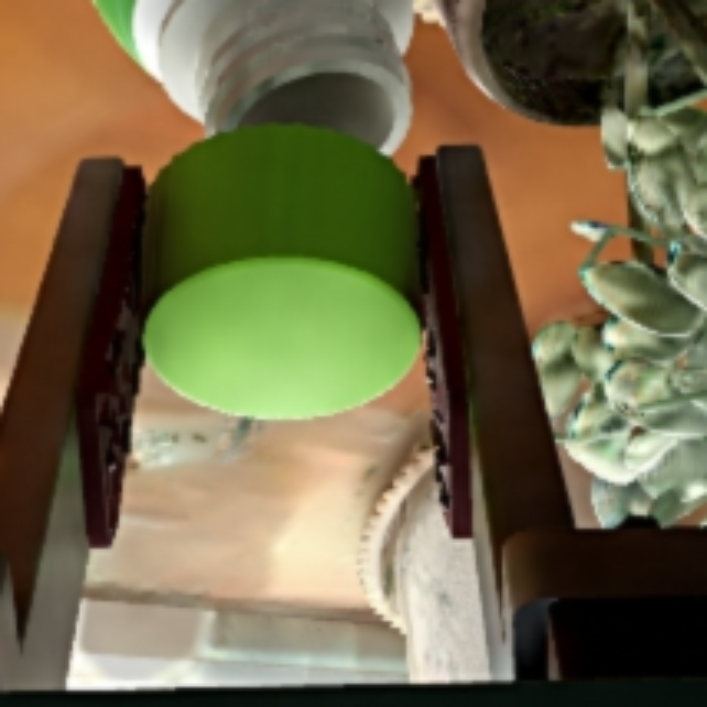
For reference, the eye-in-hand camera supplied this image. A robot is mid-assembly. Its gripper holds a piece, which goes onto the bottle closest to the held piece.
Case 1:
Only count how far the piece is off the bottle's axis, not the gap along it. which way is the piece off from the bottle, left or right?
left
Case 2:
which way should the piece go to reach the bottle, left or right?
right
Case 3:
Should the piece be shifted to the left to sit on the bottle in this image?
No
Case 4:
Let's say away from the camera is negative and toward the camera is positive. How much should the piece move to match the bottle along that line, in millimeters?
-3 mm
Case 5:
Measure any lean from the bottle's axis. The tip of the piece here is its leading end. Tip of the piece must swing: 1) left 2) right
1
